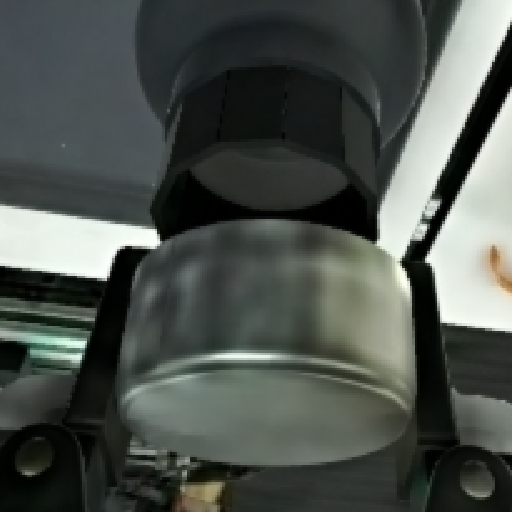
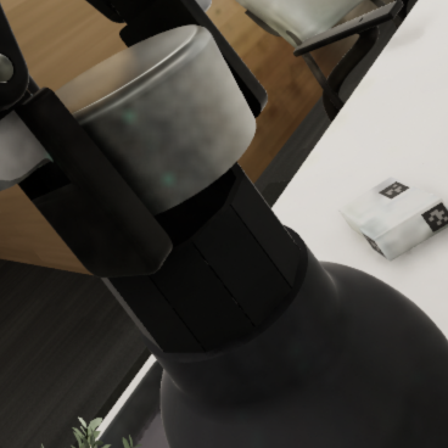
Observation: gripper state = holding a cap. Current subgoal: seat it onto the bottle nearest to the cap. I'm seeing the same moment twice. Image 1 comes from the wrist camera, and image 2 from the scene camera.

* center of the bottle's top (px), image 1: [265, 225]
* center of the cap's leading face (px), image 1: [273, 294]
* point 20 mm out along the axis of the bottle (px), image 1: [258, 311]
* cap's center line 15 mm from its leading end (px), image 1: [269, 372]
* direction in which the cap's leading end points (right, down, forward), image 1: [0.00, -0.79, 0.62]
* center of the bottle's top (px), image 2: [162, 211]
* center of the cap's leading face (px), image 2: [151, 162]
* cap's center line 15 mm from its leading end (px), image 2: [121, 109]
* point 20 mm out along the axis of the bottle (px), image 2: [114, 147]
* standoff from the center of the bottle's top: 12.3 mm
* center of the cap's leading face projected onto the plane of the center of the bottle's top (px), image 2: [181, 202]
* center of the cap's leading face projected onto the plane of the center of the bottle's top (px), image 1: [276, 243]
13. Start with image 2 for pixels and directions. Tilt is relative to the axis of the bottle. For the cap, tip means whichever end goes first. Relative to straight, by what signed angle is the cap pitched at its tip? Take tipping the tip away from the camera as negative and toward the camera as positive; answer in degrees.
-6°
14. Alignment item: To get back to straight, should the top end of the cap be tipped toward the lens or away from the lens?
The top end should be tipped 6° away from the lens.
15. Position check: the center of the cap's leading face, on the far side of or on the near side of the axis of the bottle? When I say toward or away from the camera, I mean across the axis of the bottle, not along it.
near side
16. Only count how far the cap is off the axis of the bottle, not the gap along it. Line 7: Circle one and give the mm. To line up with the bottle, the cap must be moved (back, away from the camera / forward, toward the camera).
Back, away from the camera, 2.6 mm
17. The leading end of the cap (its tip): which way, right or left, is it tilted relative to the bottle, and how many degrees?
Left, 6°
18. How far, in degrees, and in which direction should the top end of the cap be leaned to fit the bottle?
6° to the left
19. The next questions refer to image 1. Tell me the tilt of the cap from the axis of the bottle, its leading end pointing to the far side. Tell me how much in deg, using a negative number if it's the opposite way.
-9
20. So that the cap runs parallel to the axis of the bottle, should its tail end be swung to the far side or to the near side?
near side
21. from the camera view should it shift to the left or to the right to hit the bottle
to the left
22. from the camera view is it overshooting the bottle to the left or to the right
to the right
